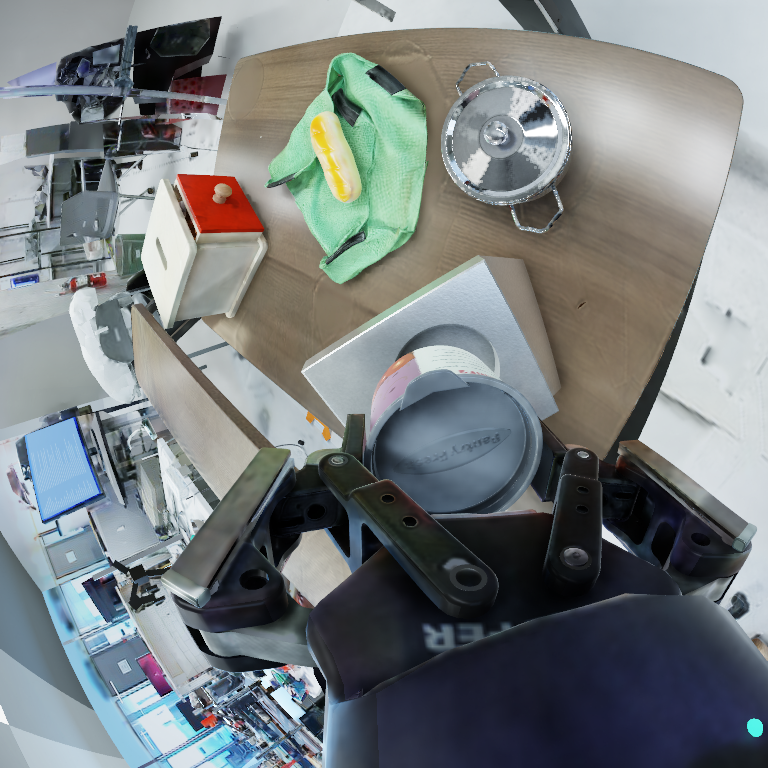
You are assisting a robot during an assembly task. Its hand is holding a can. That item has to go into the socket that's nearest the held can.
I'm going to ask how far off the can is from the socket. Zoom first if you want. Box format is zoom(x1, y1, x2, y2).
zoom(320, 260, 600, 540)
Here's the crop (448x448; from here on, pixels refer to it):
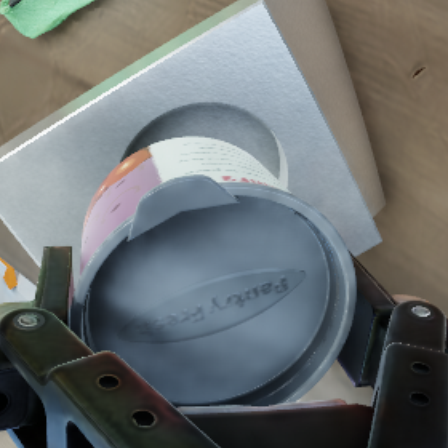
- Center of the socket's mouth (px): [203, 187]
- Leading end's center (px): [185, 235]
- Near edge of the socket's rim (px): [179, 105]
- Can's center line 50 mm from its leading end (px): [217, 322]
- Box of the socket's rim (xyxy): [115, 102, 287, 262]
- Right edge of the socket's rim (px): [287, 161]
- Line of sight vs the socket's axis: 25.6°
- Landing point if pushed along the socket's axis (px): [170, 174]

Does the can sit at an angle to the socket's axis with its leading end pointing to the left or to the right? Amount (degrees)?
Left, 3.2°

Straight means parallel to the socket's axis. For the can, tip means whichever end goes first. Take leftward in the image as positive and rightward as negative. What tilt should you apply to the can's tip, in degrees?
-3.2°

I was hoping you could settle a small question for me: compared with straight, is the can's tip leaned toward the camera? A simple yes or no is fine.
No

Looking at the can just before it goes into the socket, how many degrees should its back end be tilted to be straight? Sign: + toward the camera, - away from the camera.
-4.0°

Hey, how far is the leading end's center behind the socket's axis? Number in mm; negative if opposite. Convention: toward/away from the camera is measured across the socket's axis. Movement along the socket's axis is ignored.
-8.7
